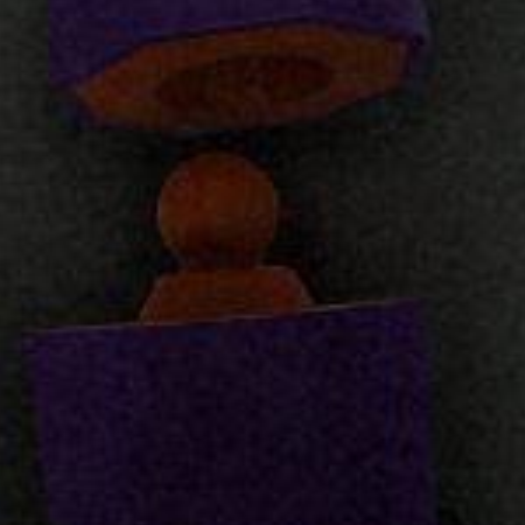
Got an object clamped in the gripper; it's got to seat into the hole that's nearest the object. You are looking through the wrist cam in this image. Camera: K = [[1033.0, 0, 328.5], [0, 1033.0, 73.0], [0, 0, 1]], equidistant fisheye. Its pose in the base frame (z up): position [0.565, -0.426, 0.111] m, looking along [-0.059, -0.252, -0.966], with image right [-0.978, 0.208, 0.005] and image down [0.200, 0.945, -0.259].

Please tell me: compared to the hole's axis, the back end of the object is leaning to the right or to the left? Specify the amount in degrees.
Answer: Left, 2°
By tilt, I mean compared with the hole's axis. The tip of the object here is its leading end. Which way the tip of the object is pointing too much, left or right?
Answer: It points too much to the right.
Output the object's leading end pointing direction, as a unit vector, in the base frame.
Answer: [-0.11, -0.99, 0.05]
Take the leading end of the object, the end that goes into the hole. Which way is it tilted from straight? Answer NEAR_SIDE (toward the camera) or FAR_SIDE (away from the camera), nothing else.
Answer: NEAR_SIDE
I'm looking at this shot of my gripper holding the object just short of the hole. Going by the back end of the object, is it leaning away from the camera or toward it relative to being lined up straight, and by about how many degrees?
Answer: Away from the camera, 4°
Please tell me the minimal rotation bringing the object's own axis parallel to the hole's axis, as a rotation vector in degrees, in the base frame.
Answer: [4, 0, 2]
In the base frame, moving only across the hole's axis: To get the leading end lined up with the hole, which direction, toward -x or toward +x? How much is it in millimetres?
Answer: -x, 3.6 mm
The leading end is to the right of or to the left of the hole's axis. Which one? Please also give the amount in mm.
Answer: Left, 3.6 mm
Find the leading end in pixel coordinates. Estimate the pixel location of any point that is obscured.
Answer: (212, 153)
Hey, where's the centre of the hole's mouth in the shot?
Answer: (244, 84)
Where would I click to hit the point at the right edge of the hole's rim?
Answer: (333, 74)
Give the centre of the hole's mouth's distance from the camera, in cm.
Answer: 9.7 cm
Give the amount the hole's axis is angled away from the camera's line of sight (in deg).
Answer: 74°
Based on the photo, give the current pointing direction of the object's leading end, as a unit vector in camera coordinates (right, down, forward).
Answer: [-0.10, -0.97, 0.21]
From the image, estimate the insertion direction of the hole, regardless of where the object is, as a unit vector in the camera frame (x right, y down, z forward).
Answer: [-0.13, -0.95, 0.28]
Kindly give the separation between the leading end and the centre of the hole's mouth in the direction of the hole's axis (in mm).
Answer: 6.2 mm
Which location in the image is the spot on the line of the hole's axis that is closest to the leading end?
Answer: (252, 149)
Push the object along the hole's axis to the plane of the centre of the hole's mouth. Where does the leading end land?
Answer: (205, 88)
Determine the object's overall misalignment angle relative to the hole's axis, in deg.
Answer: 4°
